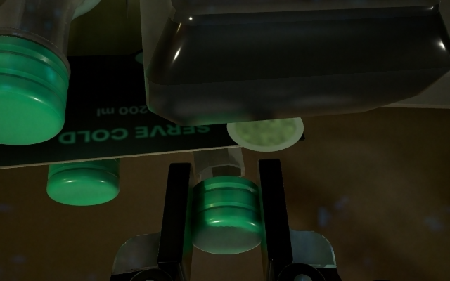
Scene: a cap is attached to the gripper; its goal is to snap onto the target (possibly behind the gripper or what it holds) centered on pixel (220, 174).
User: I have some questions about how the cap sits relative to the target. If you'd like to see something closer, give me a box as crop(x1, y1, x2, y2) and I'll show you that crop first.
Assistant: crop(120, 90, 290, 260)
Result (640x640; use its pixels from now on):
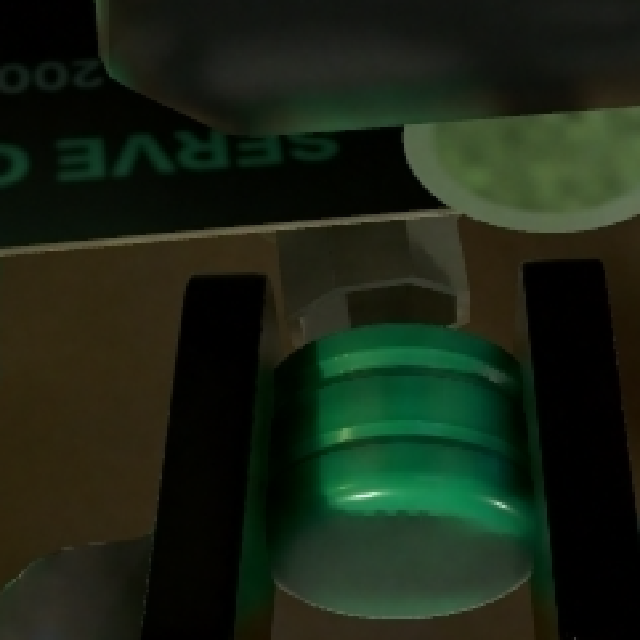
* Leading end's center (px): (398, 399)
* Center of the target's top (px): (380, 320)
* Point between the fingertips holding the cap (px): (397, 337)
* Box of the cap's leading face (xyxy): [261, 319, 533, 467]
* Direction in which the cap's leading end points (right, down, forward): [-0.02, -0.75, 0.66]
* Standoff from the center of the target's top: 12.3 mm
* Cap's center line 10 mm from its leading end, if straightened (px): (413, 503)
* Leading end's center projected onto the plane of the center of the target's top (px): (380, 281)
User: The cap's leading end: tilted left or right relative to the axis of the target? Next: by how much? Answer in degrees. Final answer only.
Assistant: 6 degrees right
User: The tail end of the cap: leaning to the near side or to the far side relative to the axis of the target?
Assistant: Near side
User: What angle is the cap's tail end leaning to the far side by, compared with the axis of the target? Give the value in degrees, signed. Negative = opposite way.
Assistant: -13
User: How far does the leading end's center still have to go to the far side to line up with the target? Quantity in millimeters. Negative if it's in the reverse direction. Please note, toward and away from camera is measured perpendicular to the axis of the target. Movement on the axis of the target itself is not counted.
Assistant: +9.4
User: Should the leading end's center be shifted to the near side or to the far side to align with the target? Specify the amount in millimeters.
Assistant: 9.4 mm to the far side
